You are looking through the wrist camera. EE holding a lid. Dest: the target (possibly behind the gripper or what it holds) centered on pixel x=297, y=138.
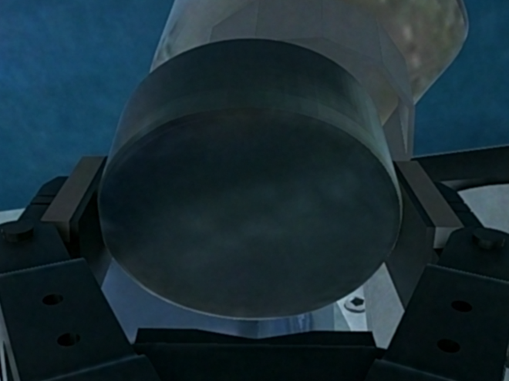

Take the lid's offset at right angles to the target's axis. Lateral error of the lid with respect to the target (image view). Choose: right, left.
Left
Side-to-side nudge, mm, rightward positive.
11 mm
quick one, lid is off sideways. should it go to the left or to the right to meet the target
to the right
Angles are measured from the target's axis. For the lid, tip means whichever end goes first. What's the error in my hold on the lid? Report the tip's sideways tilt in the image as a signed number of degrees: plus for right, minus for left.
-3.8°
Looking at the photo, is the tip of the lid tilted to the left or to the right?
To the left.
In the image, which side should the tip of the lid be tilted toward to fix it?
Right
